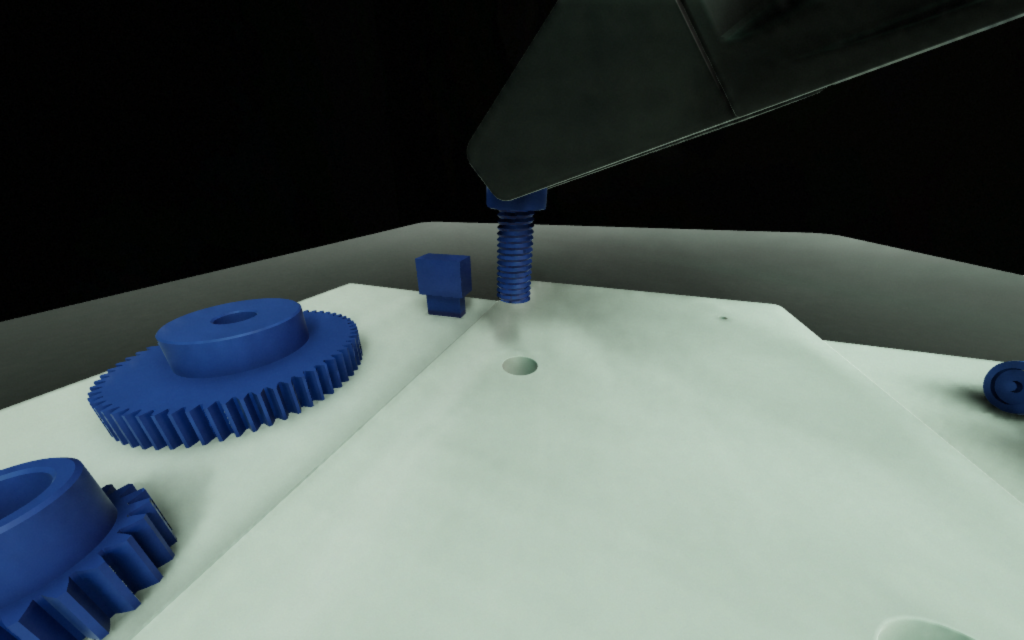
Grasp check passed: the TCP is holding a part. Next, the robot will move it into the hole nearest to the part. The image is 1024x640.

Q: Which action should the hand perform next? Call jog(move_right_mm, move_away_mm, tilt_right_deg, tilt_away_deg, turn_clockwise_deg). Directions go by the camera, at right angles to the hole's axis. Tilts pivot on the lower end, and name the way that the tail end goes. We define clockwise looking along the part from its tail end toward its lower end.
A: jog(1.7, 0.5, -2, 0, 0)
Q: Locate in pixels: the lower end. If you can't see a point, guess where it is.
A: [513, 297]
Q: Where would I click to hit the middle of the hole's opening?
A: [519, 364]
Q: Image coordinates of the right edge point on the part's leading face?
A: [530, 298]
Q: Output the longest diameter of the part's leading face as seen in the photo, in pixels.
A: 34 px
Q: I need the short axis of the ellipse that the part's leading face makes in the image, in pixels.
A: 12 px
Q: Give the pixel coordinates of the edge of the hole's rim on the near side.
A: [520, 374]
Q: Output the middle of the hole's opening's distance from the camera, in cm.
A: 8.3 cm
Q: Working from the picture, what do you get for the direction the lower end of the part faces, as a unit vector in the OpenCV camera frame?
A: [-0.03, 0.91, 0.41]
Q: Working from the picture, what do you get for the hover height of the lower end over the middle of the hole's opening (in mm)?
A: 18.7 mm
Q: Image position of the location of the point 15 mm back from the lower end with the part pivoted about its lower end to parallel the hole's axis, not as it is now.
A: [513, 232]
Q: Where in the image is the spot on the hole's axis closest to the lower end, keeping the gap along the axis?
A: [520, 297]
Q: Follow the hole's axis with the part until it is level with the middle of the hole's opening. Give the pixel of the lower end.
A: [513, 365]
